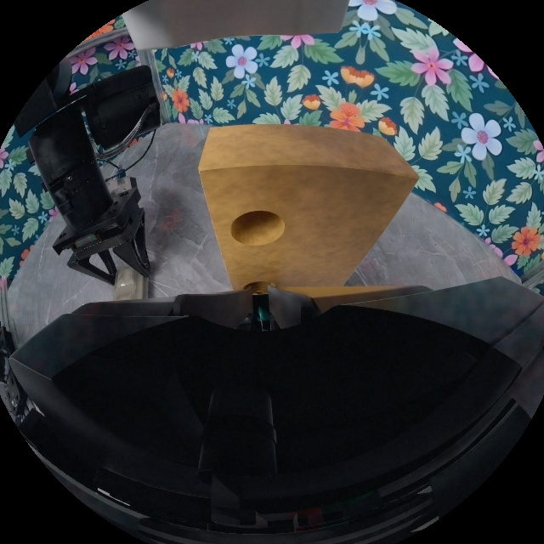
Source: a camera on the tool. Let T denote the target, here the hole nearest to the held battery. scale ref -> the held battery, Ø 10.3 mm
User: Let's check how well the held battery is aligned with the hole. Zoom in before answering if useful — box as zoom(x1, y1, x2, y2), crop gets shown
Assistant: zoom(200, 250, 300, 350)
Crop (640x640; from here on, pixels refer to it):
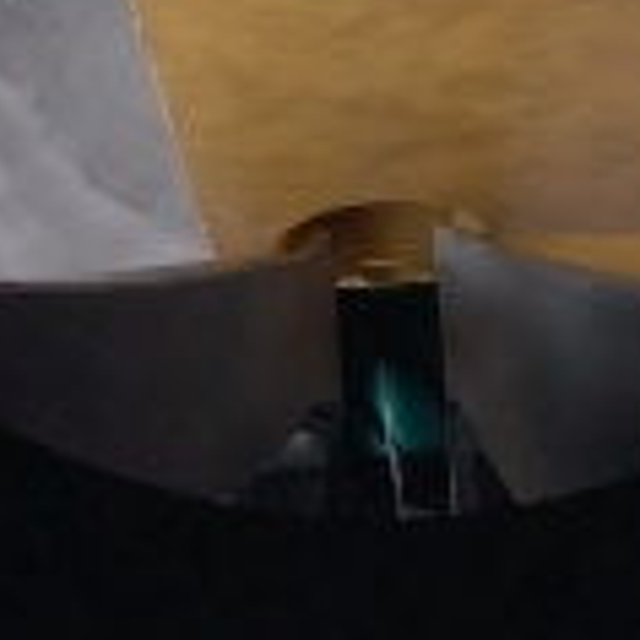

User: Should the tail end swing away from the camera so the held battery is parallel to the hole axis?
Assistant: No
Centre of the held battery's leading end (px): (384, 262)
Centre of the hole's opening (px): (380, 247)
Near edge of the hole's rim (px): (375, 201)
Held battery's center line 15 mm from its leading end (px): (400, 465)
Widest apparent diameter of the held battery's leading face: 139 px
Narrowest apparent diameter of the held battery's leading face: 10 px
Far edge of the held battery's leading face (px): (384, 257)
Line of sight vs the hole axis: 67 degrees
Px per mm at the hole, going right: 13.7
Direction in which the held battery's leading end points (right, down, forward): [-0.07, -1.00, 0.02]
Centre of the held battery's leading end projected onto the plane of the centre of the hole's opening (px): (382, 243)
